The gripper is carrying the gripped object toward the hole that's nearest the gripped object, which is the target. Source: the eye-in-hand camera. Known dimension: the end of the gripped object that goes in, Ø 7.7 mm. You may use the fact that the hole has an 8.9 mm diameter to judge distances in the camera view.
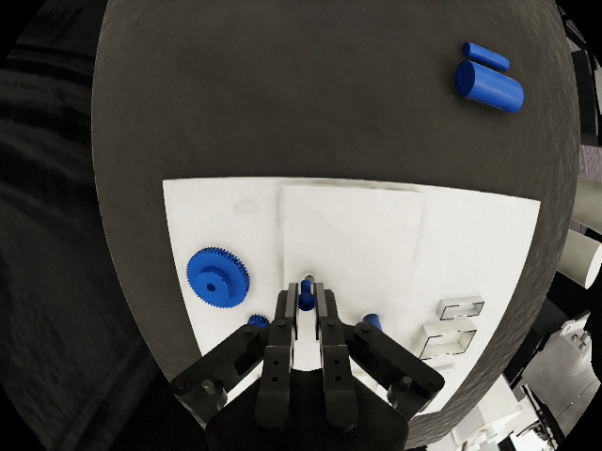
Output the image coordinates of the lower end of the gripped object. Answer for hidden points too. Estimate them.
(305, 283)
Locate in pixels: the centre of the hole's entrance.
(309, 280)
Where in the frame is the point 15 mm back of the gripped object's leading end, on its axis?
(306, 295)
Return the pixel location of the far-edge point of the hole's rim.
(308, 285)
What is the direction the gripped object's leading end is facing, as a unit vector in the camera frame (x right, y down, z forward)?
[-0.01, -0.37, 0.93]
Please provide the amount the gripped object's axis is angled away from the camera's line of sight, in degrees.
35.7
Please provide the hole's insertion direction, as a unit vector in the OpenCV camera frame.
[0.07, -0.31, 0.95]
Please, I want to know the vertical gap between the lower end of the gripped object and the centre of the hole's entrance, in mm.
4.3
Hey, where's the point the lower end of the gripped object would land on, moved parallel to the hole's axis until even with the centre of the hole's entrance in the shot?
(305, 280)
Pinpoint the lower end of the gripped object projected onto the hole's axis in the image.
(309, 283)
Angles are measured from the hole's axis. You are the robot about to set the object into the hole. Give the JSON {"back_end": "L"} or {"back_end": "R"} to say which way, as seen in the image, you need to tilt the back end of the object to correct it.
{"back_end": "L"}
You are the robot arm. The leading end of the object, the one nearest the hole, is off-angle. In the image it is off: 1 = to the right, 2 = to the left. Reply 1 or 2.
2
